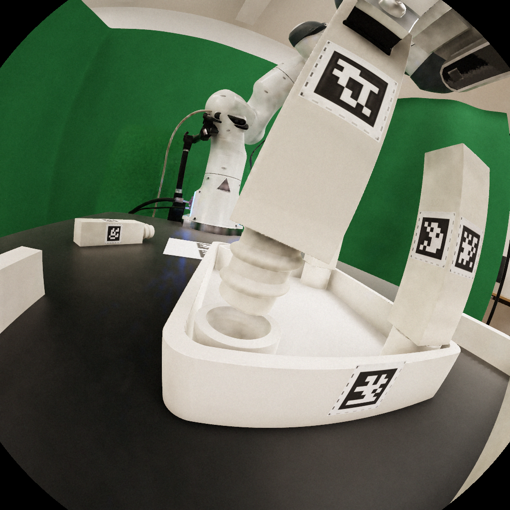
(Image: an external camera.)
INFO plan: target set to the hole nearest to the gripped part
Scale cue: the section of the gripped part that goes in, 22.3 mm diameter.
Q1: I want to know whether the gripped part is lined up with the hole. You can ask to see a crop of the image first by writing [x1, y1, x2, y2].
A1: [120, 80, 410, 370]
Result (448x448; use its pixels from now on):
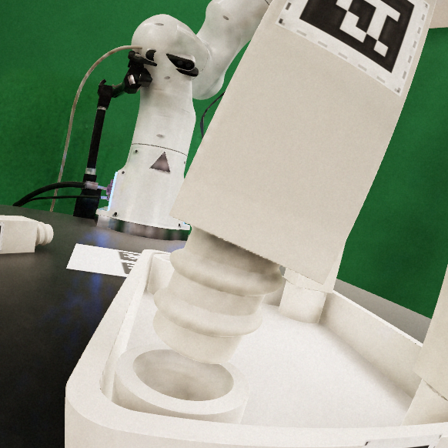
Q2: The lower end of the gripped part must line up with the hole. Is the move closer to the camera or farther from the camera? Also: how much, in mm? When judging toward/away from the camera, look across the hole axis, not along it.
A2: 0 mm
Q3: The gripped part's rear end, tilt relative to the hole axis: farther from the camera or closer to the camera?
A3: closer
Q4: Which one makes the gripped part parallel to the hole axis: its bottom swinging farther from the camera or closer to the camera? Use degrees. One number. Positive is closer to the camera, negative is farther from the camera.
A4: +3
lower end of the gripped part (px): (192, 339)
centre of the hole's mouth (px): (184, 372)
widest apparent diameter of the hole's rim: 100 px
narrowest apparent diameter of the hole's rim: 47 px
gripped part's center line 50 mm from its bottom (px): (288, 135)
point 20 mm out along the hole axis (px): (201, 294)
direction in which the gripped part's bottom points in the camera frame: [-0.41, 0.89, 0.22]
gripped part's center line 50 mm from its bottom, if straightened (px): (240, 121)
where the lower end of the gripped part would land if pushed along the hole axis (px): (184, 372)
